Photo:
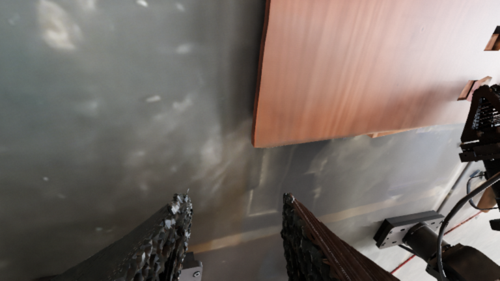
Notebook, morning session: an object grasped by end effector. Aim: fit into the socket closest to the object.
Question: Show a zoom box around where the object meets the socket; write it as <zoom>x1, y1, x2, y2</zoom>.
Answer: <zoom>400, 20, 500, 120</zoom>
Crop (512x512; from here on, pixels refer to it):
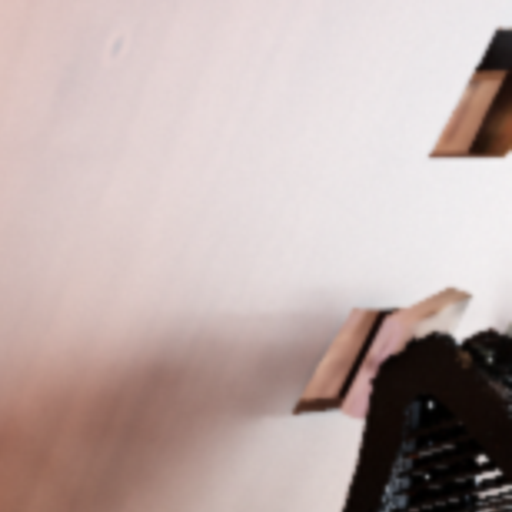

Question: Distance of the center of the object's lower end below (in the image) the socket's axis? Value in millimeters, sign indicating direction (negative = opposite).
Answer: -4.4

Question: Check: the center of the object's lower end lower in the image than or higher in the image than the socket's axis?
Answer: Higher

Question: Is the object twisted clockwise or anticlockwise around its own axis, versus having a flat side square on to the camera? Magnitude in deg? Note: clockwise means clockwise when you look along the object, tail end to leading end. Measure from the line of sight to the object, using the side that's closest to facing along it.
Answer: Anticlockwise, 33.4°
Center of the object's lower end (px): (392, 351)
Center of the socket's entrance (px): (358, 359)
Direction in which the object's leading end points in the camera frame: [-0.31, -0.58, 0.75]
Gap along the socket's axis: 6.8 mm
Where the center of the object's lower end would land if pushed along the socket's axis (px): (365, 344)
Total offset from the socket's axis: 4.5 mm
